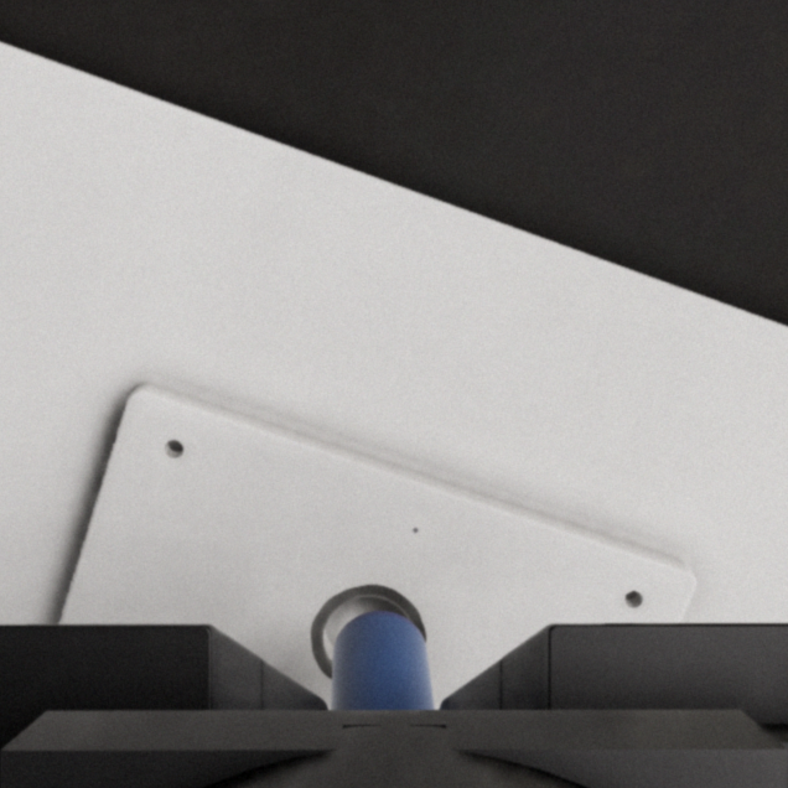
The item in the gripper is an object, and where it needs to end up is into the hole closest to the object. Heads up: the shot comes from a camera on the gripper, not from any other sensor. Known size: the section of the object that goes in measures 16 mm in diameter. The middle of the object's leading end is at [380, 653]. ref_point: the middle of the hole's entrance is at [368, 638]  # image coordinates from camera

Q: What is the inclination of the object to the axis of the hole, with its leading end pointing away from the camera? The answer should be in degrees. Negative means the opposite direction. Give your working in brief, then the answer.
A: Leading end at [380, 653]
20 mm back along its center line: [381, 707]
If it were straight, that would be at [381, 709]
The difference has a component of 2.6 px nearer to the camera
At about 5.87 px/mm, that's 2.6 / 5.87 = 0.4 mm
Its rear end leans asin(0.4 / 20) = 1° that way, so its leading end points further from the camera
So: 1
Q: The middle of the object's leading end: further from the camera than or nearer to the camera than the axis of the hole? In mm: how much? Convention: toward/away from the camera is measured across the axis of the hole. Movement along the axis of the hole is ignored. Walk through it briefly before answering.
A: Leading end at [380, 653], hole at [368, 638]
Gap along the axis ≈ 22.1 mm
Pushed straight in, it lands at [378, 602]
Its miss has a component of 36.1 px nearer to the camera
Scale that way ≈ 4.89 px/mm
Offset = 36.1 / 4.89 = 7.4 mm
So: 7.4 mm nearer
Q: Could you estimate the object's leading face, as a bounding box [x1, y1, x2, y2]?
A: [333, 609, 426, 696]
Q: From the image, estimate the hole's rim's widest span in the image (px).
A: 90
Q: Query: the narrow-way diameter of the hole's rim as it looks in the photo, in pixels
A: 83
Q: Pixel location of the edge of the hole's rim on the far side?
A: [368, 680]
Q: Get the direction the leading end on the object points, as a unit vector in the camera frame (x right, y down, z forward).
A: [-0.03, -0.24, 0.97]
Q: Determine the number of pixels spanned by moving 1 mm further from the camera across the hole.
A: 4.9
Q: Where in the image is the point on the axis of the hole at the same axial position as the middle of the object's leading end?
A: [368, 693]
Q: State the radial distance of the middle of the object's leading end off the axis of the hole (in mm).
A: 7.7
